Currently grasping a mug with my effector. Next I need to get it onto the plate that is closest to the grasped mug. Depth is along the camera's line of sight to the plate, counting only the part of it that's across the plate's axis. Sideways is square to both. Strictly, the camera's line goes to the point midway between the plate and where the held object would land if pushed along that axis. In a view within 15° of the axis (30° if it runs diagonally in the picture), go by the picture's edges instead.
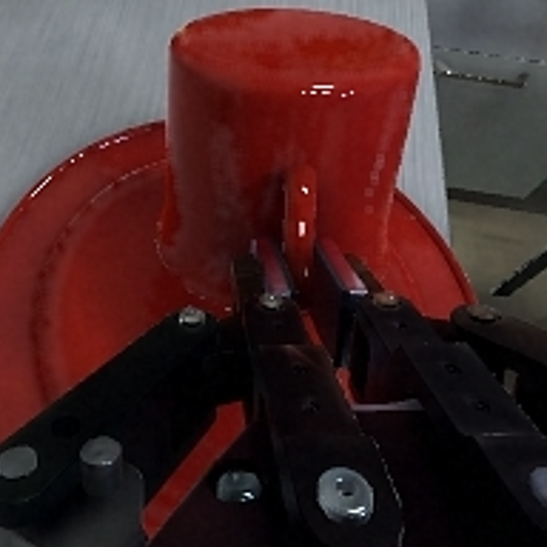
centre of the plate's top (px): (233, 304)
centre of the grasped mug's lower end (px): (269, 239)
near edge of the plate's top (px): (174, 456)
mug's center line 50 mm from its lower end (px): (282, 126)
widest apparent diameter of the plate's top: 312 px
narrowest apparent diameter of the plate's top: 287 px
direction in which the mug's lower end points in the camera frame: [0.00, 0.82, 0.57]
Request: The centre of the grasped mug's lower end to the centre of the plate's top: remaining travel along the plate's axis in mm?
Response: Hard to tell at this size: about 39 to 66 mm. A closer look would help.
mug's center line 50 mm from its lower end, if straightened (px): (297, 167)
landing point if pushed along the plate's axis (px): (251, 283)
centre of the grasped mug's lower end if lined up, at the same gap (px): (248, 262)
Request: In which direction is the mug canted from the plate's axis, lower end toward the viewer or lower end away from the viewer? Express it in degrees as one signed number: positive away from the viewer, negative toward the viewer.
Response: -23
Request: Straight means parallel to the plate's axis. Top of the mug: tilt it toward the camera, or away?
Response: Toward
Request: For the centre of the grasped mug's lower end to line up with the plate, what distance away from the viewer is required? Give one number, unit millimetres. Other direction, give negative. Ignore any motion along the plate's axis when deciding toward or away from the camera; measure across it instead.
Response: -13
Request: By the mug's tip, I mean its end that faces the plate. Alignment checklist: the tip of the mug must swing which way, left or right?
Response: left
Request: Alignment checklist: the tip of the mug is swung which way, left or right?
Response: right
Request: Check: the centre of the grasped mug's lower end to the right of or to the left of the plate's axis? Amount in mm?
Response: right, 4 mm
